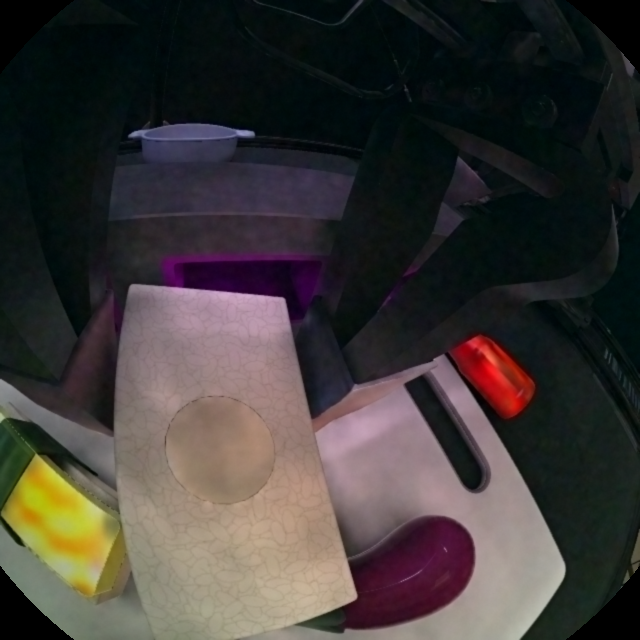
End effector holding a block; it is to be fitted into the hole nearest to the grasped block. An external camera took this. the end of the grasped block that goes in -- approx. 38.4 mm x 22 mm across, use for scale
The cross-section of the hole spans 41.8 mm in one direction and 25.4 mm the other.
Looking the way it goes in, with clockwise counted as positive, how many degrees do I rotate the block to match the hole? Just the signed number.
-9.9
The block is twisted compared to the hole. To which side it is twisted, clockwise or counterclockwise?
Clockwise
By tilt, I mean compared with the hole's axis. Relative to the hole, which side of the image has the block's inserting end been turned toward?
Right
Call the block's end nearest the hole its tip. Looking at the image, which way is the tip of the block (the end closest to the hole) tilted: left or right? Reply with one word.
right
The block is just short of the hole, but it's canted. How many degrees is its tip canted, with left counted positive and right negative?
-3.0°
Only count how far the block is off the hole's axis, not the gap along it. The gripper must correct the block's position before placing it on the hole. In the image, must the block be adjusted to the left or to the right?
To the right
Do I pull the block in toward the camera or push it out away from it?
Push it out away from the camera, 3.8 mm.
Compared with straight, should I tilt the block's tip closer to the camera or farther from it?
Farther from the camera.
